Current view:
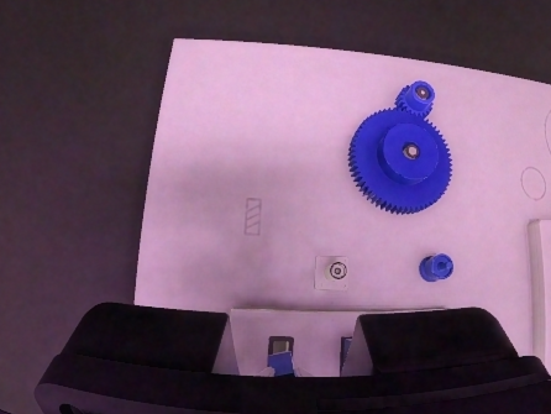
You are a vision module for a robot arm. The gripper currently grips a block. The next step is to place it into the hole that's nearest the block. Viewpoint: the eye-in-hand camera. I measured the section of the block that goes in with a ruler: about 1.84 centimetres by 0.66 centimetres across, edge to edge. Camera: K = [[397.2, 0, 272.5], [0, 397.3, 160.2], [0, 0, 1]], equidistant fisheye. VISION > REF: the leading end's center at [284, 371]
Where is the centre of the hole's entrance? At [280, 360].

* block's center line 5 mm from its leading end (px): [284, 374]
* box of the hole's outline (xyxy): [271, 340, 289, 379]
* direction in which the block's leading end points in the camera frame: [0.02, 0.30, 0.95]

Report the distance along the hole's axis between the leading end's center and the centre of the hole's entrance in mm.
Hard to tell when looking along the axis: probably 5 to 26 mm. A look from the side would settle it.
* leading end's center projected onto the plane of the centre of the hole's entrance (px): [280, 365]
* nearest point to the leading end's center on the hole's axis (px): [283, 366]
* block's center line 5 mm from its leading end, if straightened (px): [285, 373]

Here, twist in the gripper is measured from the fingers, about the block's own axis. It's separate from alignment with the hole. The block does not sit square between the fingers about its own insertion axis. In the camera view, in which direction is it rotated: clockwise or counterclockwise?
Counterclockwise

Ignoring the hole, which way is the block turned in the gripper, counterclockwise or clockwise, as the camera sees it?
It's turned counterclockwise in the gripper.

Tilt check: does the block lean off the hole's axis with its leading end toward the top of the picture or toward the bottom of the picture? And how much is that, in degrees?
up, 3.2°

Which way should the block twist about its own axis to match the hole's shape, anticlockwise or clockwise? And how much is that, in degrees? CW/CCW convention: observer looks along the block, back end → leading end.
clockwise, 14.5°

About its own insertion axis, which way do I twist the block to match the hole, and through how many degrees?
Clockwise, through 14.5 degrees.

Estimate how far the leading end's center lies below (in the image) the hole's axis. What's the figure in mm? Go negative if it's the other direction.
+3
